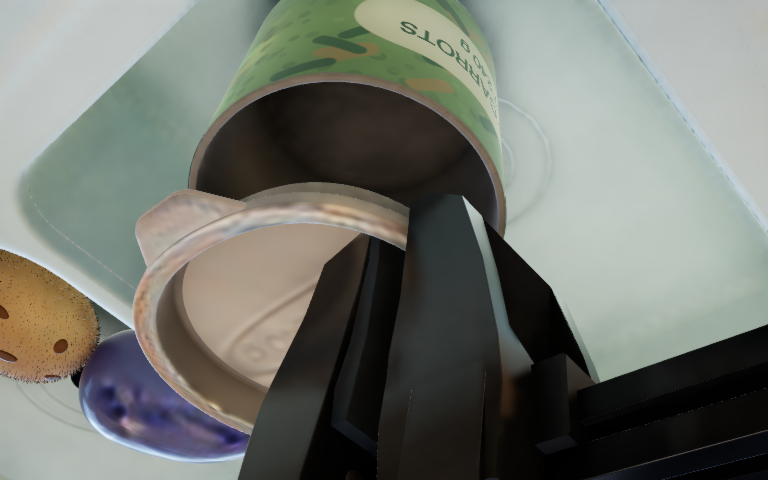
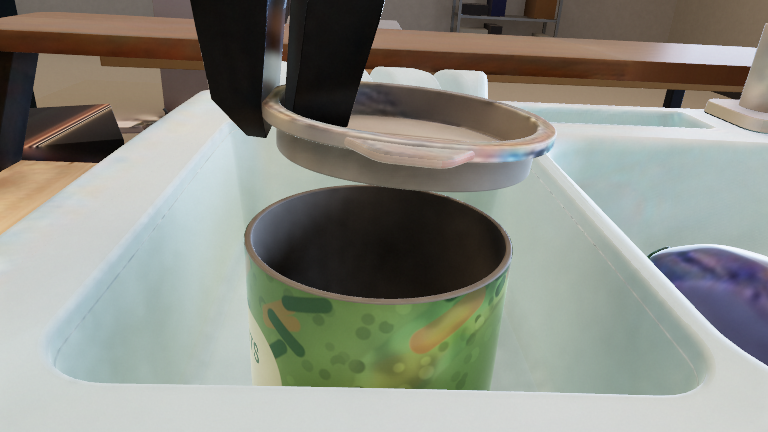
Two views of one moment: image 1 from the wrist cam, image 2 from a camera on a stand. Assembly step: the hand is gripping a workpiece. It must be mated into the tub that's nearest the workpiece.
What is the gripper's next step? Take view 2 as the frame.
Tilt the workpiece's tail end 3 degrees to the left, pivoting on its leading end. Shift the workpiece 0.005 m to the left and 0.003 m toward the viewer. Then guide it straight in.
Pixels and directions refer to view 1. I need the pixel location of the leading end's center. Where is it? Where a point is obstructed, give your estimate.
(325, 306)
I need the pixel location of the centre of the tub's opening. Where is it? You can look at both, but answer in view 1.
(345, 220)
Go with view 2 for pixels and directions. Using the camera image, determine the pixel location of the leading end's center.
(403, 150)
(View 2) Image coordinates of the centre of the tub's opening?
(379, 230)
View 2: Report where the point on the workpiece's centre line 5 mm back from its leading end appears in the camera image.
(406, 129)
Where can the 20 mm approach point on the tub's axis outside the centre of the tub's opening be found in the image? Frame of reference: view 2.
(383, 149)
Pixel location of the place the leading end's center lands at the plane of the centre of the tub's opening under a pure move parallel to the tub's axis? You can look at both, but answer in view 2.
(398, 225)
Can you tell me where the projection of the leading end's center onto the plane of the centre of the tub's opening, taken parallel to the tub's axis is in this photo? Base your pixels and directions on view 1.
(338, 241)
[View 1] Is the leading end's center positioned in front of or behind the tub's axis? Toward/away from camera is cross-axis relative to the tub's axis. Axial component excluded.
behind
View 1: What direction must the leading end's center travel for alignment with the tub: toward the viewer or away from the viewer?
toward
